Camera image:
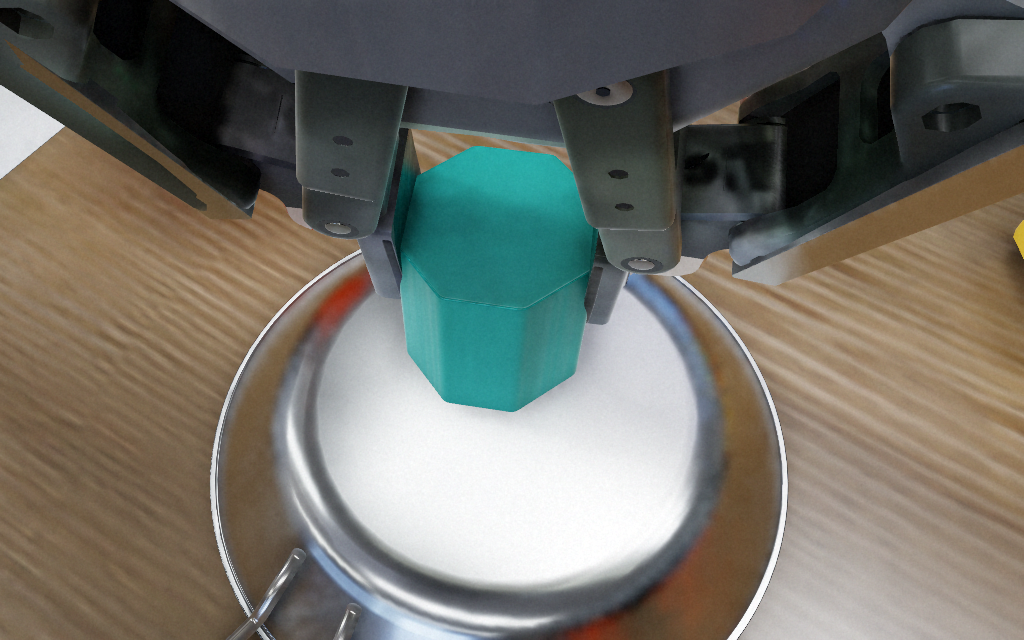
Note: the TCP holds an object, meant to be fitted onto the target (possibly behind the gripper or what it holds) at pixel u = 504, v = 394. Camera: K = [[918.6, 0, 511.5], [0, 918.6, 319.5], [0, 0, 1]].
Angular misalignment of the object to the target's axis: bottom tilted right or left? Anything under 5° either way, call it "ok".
ok

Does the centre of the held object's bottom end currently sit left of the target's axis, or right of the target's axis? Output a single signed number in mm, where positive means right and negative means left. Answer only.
-2.3

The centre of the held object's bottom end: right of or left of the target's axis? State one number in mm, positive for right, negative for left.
-2.3

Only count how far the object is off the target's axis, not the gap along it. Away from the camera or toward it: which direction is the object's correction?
Toward the camera.

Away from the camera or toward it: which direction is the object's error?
Away from the camera.

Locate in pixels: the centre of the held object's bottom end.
(495, 334)

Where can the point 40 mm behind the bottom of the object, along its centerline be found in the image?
(501, 223)

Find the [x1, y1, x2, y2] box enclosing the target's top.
[294, 229, 712, 605]

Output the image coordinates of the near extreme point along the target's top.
(498, 606)

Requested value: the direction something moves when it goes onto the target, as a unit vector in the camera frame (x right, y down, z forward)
[-0.03, 0.53, 0.85]

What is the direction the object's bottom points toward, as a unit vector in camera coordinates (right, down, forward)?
[-0.04, 0.53, 0.85]

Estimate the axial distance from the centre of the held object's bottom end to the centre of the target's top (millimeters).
3.0 mm

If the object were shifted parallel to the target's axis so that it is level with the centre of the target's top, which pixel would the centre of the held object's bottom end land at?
(495, 341)

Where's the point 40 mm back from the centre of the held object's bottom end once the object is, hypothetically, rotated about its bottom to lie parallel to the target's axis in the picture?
(498, 224)

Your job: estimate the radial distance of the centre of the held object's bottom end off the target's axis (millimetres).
13.6 mm
